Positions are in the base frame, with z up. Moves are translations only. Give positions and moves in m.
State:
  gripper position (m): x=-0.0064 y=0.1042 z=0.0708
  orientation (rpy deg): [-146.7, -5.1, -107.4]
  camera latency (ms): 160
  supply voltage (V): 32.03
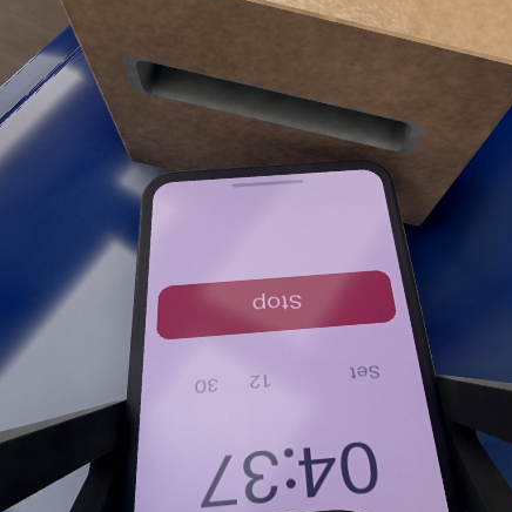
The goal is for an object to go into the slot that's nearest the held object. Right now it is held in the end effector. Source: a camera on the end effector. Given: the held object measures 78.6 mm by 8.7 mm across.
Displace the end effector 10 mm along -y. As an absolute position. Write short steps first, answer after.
Now at x=-0.0064 y=0.1042 z=0.0708
Move by x=0.0000 y=-0.0100 z=0.0000
x: -0.0064 + 0.0000 = -0.0064
y: 0.1042 - 0.0100 = 0.0942
z: 0.0708 + 0.0000 = 0.0708
Answer: x=-0.0064 y=0.0942 z=0.0708
